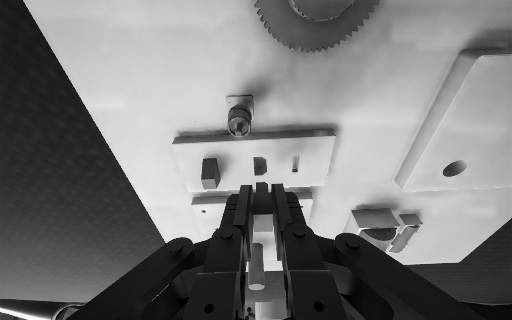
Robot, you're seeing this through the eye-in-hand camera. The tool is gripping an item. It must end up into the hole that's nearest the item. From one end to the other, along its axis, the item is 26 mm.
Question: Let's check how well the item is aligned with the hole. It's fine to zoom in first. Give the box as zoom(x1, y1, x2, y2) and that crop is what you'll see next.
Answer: zoom(220, 150, 320, 250)
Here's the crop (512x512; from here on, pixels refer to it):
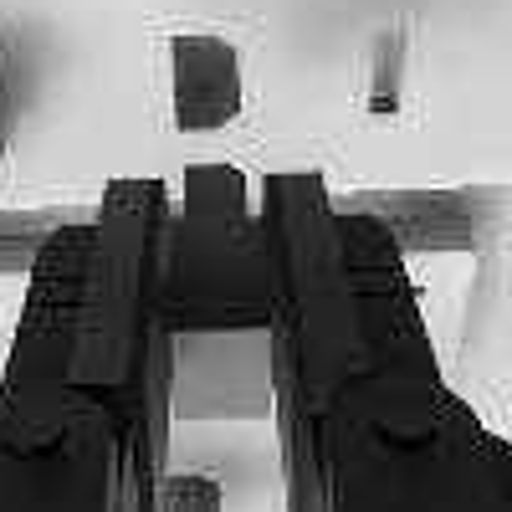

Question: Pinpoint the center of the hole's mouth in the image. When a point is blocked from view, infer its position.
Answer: (207, 84)

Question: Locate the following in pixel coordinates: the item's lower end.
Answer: (215, 203)

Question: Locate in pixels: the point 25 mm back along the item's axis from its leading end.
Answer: (221, 369)

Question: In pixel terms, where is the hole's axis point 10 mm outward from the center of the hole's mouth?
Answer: (210, 129)

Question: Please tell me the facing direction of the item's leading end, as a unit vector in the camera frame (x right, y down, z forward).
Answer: [0.00, -0.70, 0.72]

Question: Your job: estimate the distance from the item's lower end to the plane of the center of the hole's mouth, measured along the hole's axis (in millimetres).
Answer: 20.8 mm

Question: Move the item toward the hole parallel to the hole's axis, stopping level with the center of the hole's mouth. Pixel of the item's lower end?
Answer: (209, 103)

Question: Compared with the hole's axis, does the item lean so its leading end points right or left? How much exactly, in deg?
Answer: Right, 1.5°

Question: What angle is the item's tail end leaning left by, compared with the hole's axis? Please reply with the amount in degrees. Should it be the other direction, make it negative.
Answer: +1.5

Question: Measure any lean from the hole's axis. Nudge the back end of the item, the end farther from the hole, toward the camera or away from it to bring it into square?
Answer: Toward the camera

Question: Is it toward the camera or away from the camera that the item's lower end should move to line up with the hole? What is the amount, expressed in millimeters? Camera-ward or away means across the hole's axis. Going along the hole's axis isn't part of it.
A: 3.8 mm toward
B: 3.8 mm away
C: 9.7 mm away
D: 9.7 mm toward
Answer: A
